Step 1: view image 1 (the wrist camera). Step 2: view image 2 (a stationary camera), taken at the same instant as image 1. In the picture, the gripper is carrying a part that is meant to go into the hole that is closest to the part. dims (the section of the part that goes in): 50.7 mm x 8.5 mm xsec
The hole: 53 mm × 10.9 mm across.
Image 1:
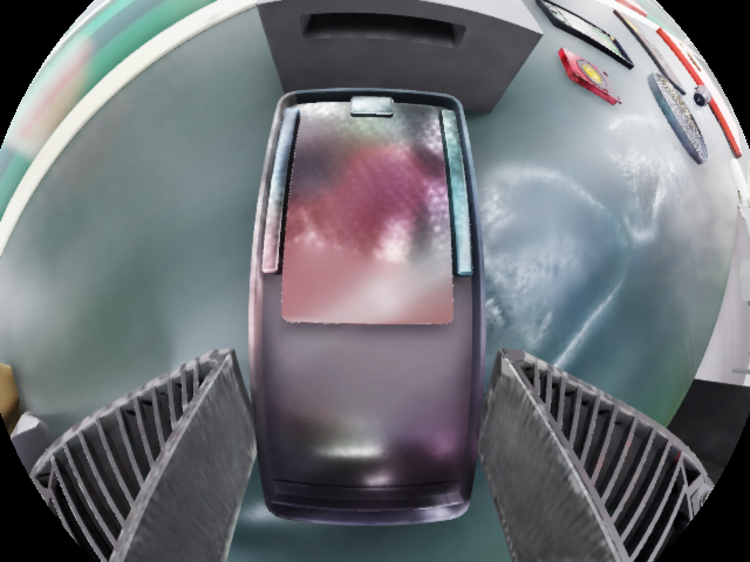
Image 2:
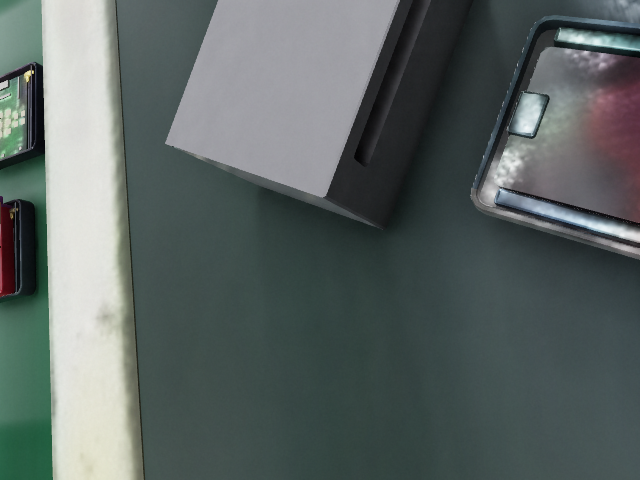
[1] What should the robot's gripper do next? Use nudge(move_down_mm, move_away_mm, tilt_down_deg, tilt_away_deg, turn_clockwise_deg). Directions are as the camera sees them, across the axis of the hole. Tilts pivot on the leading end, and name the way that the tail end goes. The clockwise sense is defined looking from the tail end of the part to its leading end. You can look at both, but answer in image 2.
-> nudge(-5.3, -5.9, 1, 1, 2)

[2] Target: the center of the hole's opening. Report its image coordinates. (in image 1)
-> (383, 26)

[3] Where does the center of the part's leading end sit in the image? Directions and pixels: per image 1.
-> (370, 97)

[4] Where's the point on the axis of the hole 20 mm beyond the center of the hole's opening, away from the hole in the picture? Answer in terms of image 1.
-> (382, 60)

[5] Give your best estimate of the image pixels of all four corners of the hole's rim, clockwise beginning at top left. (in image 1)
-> (298, 15), (467, 26), (458, 49), (302, 39)

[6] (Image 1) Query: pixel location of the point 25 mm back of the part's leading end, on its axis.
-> (368, 169)

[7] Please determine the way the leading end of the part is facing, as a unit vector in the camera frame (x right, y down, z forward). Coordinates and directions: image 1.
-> [0.01, -0.99, 0.12]

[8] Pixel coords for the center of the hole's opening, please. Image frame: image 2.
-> (395, 70)

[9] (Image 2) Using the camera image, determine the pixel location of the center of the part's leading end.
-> (502, 114)

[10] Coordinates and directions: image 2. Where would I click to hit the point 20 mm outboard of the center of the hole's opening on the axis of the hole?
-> (467, 85)

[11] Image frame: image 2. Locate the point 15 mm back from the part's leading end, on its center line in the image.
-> (563, 127)

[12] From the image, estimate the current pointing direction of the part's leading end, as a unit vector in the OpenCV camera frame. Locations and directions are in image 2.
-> [-0.83, -0.32, 0.46]

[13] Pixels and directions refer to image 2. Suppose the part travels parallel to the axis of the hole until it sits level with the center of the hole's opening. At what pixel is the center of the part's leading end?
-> (399, 92)

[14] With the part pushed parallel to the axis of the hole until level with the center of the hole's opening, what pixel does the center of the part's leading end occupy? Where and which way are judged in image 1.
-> (372, 42)

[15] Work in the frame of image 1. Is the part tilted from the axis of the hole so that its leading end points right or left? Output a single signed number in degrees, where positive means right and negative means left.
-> 0

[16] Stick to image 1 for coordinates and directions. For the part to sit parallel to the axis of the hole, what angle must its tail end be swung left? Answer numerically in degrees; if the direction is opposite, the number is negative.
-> 0
